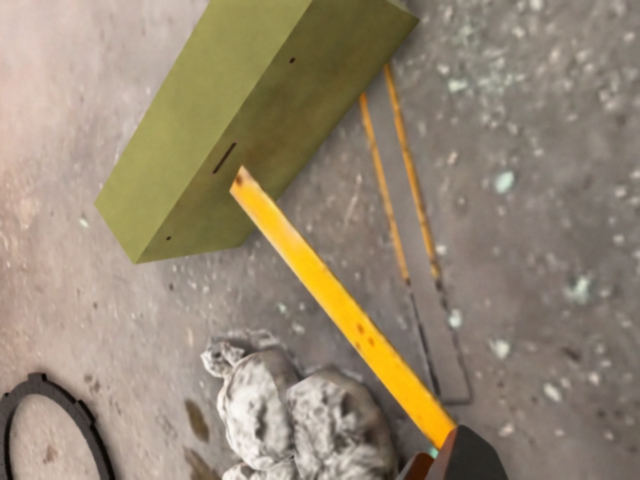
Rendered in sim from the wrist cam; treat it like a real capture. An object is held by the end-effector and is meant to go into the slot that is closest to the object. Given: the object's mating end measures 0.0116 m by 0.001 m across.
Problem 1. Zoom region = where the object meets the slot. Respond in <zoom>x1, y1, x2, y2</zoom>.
<zoom>170, 70, 360, 260</zoom>
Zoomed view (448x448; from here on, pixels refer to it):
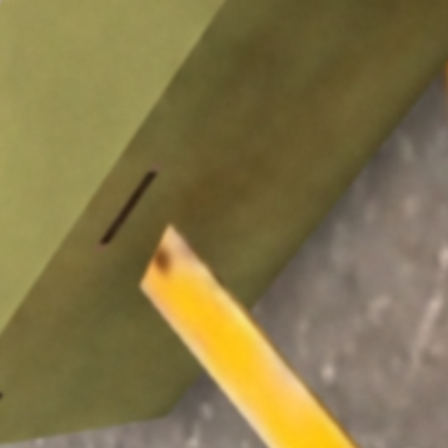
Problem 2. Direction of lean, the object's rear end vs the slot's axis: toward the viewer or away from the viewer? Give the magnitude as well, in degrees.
1° away
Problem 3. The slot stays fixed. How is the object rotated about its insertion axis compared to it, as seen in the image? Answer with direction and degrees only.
counterclockwise 14 degrees
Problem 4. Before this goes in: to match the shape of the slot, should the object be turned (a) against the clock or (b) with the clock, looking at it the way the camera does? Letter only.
b
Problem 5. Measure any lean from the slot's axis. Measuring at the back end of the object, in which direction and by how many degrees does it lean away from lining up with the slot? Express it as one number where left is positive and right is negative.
-2°
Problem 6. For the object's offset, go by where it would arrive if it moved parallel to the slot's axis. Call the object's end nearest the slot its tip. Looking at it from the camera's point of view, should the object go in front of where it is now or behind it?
front
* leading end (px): (155, 254)
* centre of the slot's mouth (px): (128, 208)
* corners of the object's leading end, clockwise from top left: (168, 222), (174, 221), (144, 283), (138, 285)
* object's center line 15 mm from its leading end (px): (226, 340)
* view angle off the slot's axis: 60°
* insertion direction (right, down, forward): [-0.59, -0.74, 0.30]
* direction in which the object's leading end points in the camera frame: [-0.62, -0.73, 0.28]
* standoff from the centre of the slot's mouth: 4.8 mm
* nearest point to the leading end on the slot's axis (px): (149, 236)
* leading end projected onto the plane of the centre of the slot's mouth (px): (134, 226)
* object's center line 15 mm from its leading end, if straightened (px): (223, 341)
